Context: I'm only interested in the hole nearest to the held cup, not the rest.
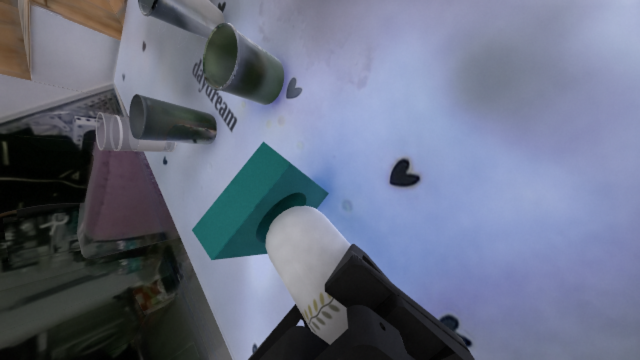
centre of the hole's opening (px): (283, 217)
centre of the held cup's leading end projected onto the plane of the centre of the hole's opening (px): (281, 215)
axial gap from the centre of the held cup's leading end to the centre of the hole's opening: 8.4 mm

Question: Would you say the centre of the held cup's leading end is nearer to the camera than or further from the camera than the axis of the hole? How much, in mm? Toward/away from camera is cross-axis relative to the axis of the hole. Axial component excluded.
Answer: Can't tell exactly from this view: somewhere between 12.0 mm nearer and 1.0 mm nearer. A closer look or another angle would help.

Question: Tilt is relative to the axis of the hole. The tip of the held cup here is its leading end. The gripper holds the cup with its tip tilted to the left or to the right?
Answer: The tip is tilted to the right.

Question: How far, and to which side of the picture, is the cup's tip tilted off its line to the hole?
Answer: 8° to the right
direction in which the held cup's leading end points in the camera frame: [-0.61, -0.64, 0.47]
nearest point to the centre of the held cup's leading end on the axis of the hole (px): (288, 223)
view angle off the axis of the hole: 64 degrees
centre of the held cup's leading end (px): (286, 220)
